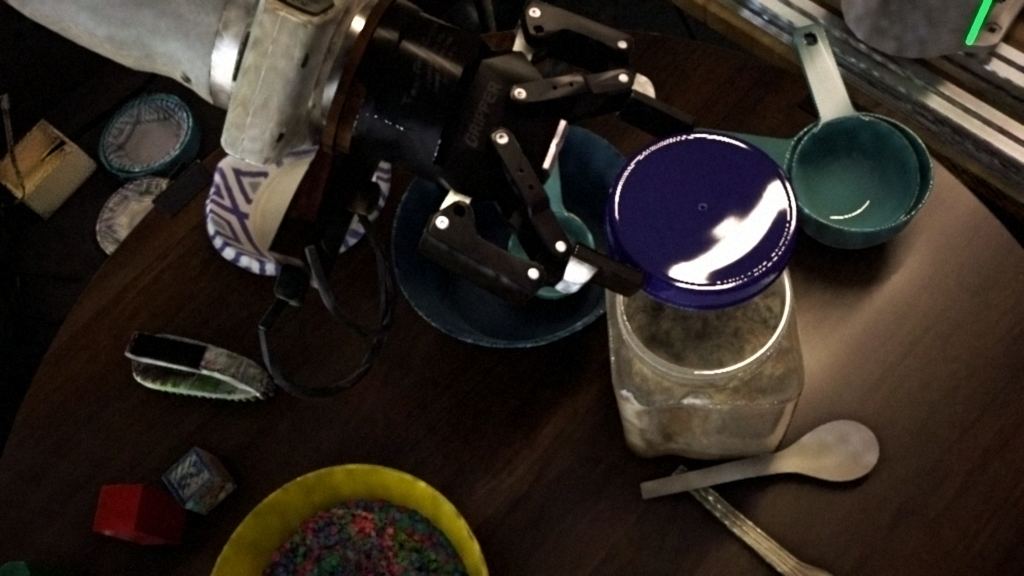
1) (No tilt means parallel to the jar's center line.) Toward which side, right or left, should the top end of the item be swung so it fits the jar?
left
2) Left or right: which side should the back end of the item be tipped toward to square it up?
Left
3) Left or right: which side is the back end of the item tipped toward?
Right
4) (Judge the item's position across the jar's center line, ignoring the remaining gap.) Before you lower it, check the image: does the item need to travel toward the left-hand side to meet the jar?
No
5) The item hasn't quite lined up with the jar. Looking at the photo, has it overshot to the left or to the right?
It has overshot to the left.
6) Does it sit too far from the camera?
Yes.
